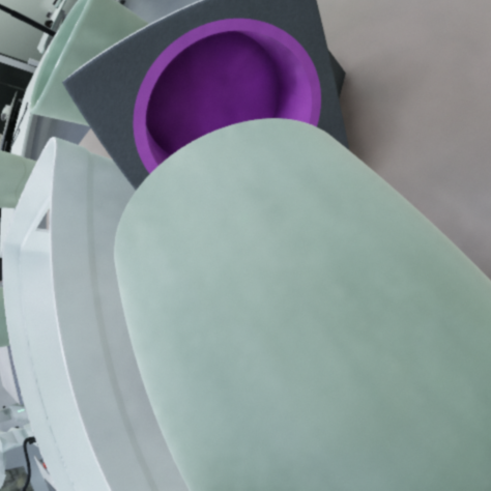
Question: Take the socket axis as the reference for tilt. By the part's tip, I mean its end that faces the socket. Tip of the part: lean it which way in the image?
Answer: Right

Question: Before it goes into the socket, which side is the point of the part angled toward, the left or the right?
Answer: It's angled toward the left.

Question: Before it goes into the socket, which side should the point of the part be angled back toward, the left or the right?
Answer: It should be angled back toward the right.

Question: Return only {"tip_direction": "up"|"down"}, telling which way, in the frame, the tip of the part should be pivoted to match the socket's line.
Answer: {"tip_direction": "down"}

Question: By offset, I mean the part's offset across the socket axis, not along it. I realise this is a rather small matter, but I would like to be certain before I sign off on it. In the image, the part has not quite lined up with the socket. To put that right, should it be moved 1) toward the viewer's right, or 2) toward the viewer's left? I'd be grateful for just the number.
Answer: 1

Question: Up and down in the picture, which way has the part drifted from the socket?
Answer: Down

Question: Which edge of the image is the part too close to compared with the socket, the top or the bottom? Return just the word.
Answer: bottom
